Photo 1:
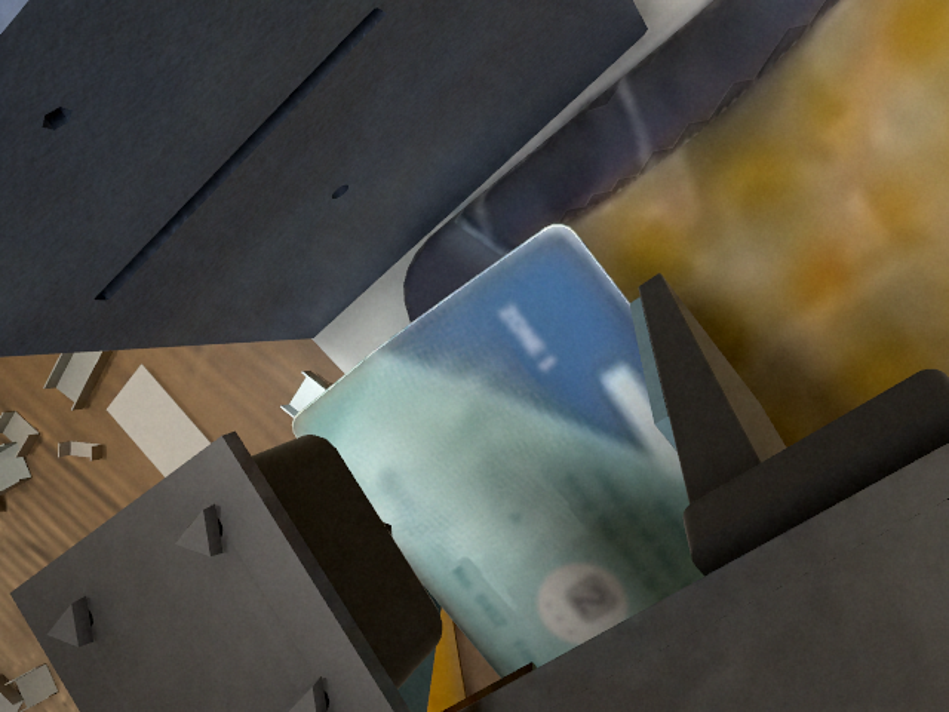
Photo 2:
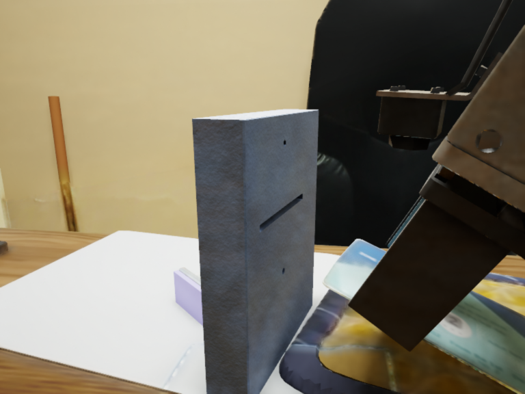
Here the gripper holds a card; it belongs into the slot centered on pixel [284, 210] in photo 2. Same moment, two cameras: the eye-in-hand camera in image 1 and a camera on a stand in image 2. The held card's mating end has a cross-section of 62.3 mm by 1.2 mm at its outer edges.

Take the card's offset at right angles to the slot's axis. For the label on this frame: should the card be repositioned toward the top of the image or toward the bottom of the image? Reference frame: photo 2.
Top
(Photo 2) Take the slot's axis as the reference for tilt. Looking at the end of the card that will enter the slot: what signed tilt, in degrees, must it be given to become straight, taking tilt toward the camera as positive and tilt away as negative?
-2°
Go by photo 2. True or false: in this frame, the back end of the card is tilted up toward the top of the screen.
False
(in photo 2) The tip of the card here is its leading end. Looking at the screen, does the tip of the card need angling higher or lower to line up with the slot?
Lower
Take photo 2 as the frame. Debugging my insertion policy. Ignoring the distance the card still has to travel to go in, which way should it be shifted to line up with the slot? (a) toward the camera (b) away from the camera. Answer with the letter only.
a
